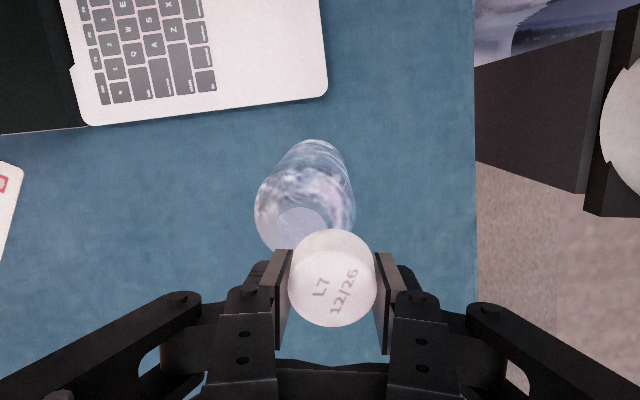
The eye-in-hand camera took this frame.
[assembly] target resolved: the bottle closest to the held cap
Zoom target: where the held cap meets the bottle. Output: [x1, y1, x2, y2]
[240, 170, 440, 370]
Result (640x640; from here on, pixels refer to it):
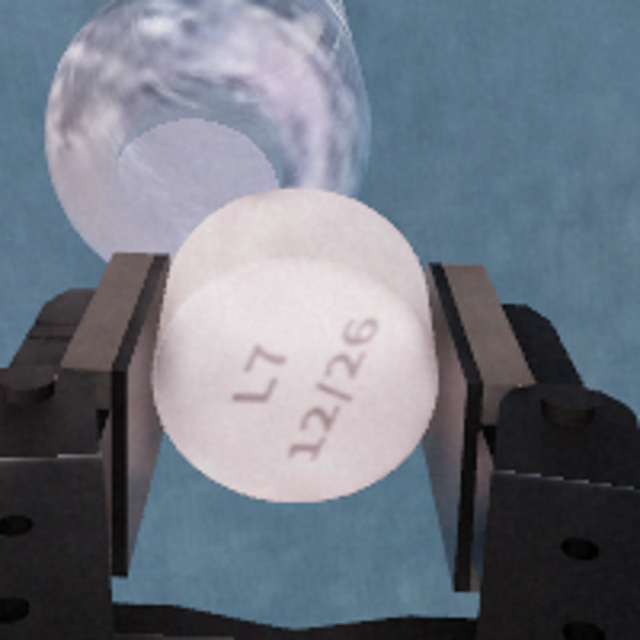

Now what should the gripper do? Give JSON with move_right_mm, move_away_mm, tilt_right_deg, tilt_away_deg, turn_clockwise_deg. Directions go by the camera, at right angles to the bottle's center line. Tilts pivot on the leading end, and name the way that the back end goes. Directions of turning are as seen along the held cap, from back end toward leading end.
{"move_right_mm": -14.7, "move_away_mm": -1.3, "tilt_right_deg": 1, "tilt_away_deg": -8, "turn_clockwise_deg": 0}

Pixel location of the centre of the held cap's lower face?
[295, 305]

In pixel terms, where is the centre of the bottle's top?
[193, 205]

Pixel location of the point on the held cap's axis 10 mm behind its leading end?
[295, 350]

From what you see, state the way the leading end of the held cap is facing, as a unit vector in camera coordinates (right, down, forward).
[0.03, -0.36, 0.93]

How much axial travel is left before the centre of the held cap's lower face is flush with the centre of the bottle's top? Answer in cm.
3.23 cm

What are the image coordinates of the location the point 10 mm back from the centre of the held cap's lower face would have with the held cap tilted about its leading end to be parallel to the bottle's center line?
[297, 339]

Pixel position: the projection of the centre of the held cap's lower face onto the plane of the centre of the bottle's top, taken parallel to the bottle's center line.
[291, 220]

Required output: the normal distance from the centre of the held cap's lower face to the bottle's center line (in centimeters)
1.47
